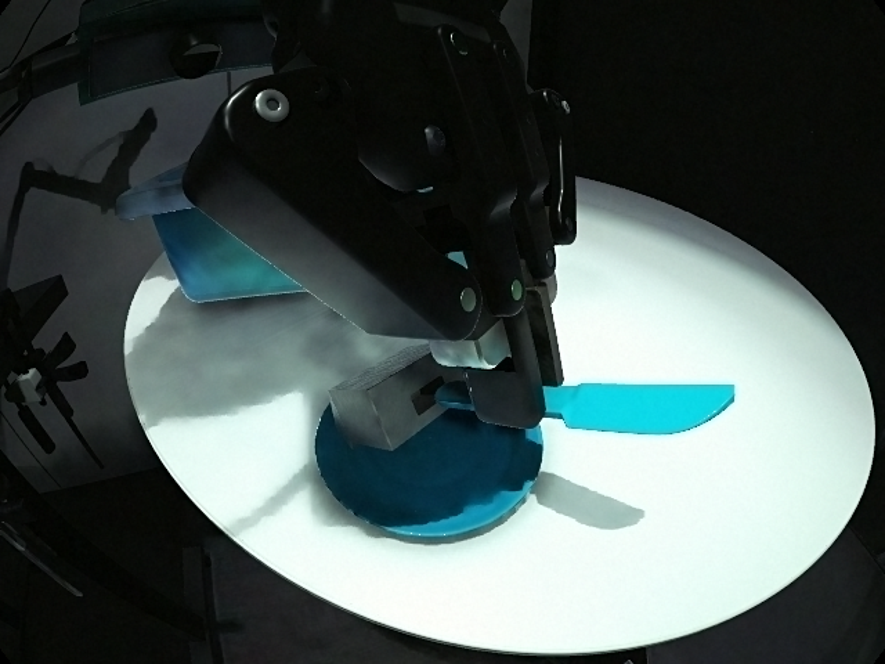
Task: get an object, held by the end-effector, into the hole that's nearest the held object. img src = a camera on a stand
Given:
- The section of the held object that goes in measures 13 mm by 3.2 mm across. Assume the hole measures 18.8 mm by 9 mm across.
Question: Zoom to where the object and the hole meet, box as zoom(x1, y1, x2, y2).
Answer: zoom(360, 340, 500, 480)
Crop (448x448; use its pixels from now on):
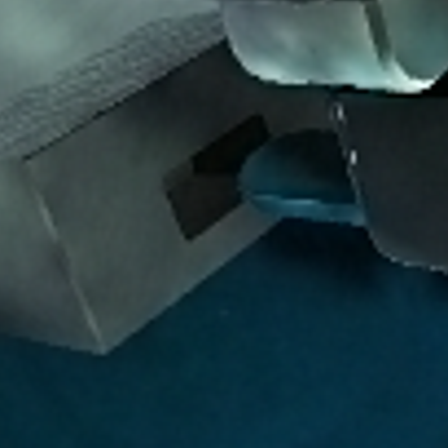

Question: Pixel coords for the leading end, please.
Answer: (252, 166)

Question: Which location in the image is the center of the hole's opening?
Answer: (224, 175)

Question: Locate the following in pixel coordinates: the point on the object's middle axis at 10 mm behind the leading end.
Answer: (314, 172)

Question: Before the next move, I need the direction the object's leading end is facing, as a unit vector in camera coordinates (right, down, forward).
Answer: [-0.74, 0.04, 0.67]

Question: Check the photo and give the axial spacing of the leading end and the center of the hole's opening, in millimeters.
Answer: 2.9 mm

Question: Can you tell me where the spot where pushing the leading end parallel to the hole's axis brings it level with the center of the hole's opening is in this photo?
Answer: (235, 166)

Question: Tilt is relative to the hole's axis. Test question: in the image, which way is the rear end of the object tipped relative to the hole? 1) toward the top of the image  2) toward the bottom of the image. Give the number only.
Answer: 2

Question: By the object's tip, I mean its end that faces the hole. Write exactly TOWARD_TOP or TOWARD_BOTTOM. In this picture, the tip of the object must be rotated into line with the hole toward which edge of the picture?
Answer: TOWARD_BOTTOM

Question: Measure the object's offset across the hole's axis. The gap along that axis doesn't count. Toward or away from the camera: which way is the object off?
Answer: Away from the camera

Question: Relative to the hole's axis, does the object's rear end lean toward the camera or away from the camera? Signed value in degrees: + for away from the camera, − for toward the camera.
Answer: 3

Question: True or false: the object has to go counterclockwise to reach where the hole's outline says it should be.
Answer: False.

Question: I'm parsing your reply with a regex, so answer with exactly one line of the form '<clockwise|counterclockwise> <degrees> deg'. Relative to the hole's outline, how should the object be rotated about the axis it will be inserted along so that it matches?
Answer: clockwise 11 deg
